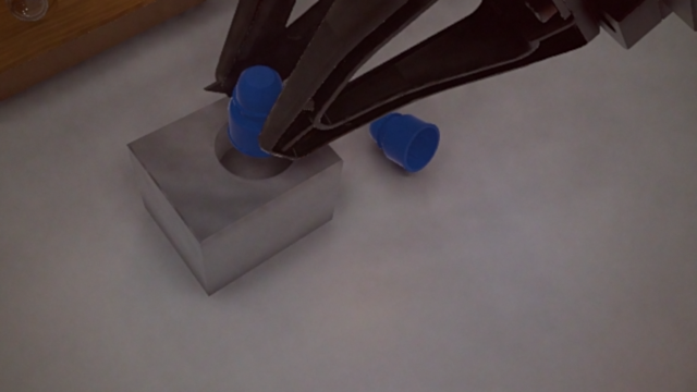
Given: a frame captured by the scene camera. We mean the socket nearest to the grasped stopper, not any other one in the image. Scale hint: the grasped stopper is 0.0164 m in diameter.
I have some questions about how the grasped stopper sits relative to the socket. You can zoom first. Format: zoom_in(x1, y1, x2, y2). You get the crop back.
zoom_in(160, 30, 350, 220)
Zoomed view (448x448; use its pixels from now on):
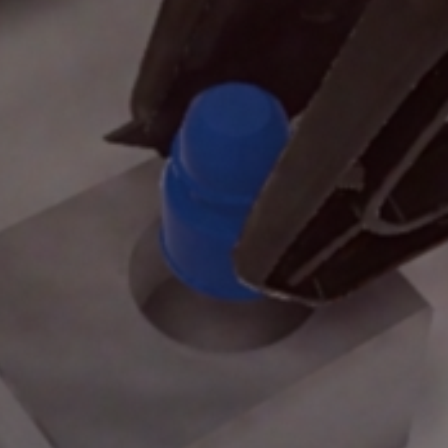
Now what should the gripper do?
It's lined up and straight, so guide it straight in.
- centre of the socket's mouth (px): (227,272)
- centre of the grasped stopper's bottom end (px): (238,238)
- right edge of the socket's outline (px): (325,273)
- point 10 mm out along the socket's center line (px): (227,213)
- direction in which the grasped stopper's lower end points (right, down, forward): [-0.10, 0.53, 0.84]
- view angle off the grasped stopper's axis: 37.9 deg
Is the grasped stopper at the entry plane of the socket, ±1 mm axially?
no
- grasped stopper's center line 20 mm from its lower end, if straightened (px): (239,109)
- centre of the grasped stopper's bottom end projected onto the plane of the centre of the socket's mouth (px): (238,261)
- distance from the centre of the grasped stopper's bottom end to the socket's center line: 1.9 mm
